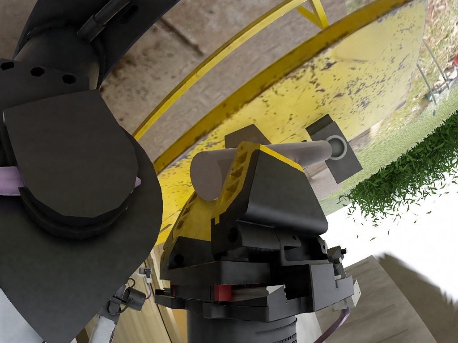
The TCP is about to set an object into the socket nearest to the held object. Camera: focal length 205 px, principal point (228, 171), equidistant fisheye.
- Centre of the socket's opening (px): (335, 147)
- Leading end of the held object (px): (322, 150)
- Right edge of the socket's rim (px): (344, 148)
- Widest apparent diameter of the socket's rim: 20 px
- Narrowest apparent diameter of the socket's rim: 19 px
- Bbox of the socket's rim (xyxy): [325, 137, 344, 157]
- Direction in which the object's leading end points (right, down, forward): [0.69, -0.15, 0.71]
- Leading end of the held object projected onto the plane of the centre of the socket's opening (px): (322, 150)
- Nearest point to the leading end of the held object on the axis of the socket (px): (335, 147)
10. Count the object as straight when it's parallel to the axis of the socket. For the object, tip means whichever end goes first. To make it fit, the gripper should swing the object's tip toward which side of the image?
Left
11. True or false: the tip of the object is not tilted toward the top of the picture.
False
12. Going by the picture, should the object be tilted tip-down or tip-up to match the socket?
tip-down
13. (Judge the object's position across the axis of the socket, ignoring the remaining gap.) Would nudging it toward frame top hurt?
No
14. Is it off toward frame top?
No
